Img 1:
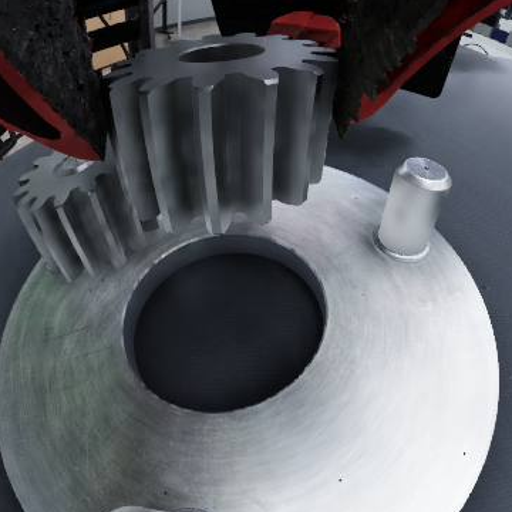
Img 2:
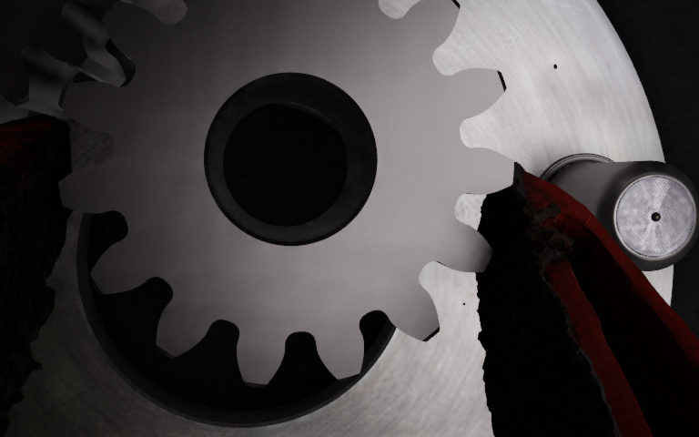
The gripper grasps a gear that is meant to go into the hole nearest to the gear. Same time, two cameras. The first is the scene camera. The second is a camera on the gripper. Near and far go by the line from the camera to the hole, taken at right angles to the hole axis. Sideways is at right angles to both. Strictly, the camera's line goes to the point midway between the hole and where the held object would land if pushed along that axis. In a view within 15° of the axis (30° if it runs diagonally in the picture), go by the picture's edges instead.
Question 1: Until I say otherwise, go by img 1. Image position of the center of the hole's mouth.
(219, 307)
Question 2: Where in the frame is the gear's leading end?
(222, 169)
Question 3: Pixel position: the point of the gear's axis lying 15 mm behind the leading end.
(220, 103)
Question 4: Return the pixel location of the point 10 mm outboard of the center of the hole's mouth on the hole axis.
(212, 279)
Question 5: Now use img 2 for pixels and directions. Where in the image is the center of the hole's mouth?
(244, 261)
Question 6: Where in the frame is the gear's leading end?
(285, 164)
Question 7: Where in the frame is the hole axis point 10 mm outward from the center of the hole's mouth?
(241, 269)
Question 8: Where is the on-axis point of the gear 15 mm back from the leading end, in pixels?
(288, 161)
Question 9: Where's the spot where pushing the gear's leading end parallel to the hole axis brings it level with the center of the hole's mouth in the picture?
(284, 166)
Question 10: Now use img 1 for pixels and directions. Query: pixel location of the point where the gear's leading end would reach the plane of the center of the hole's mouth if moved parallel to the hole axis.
(233, 257)
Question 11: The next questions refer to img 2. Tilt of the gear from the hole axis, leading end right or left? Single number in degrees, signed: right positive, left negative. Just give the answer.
-1
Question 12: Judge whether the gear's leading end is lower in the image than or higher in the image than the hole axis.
higher
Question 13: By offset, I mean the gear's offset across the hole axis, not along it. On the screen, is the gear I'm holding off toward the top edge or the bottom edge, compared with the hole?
top
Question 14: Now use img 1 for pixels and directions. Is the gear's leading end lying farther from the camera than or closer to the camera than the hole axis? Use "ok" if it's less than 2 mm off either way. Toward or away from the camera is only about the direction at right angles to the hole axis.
farther
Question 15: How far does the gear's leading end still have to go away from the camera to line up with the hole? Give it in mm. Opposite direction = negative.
-14.7
